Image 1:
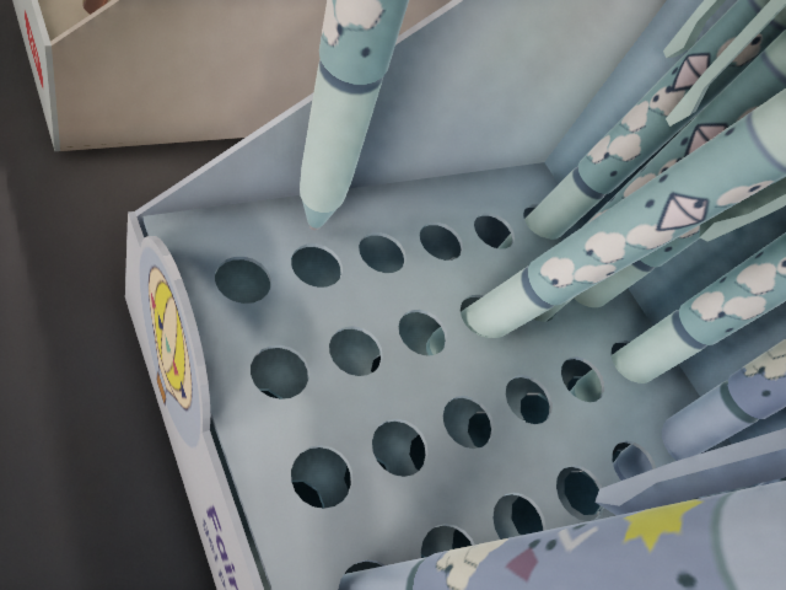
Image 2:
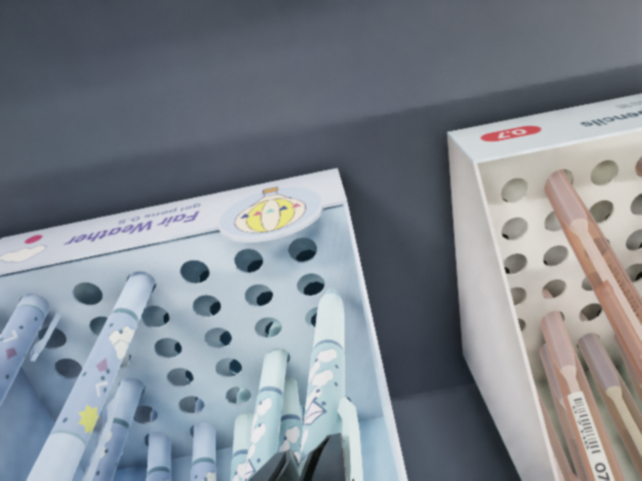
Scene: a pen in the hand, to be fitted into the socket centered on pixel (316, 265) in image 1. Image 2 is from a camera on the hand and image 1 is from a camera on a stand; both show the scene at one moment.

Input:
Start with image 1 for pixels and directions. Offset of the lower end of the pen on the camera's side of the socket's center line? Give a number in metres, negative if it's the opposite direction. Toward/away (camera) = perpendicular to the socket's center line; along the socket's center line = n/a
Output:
-0.0075
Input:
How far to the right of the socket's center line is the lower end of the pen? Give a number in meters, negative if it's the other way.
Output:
-0.0037
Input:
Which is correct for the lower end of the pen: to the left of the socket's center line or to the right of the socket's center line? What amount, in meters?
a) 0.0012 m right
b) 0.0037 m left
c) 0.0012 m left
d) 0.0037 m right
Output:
b
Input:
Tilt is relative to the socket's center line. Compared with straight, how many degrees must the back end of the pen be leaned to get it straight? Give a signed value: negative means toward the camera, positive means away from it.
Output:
+11°
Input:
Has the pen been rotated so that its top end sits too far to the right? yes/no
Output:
no
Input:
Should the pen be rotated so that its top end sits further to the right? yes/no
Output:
yes
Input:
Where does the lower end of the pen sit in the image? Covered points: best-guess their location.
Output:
(314, 226)
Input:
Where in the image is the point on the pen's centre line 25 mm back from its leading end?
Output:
(329, 161)
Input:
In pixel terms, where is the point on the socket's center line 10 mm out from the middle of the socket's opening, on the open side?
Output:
(328, 238)
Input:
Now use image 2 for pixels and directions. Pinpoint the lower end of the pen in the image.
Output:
(331, 289)
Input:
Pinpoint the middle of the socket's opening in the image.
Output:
(311, 285)
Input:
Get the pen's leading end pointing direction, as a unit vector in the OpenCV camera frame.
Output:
[0.04, -0.34, 0.94]
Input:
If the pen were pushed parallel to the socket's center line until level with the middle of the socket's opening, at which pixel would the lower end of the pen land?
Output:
(331, 284)
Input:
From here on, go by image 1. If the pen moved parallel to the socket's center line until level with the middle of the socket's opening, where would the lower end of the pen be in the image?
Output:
(311, 235)
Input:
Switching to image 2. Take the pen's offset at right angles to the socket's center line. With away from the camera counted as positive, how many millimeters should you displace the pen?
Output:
-1.6 mm
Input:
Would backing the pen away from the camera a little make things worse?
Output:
Yes
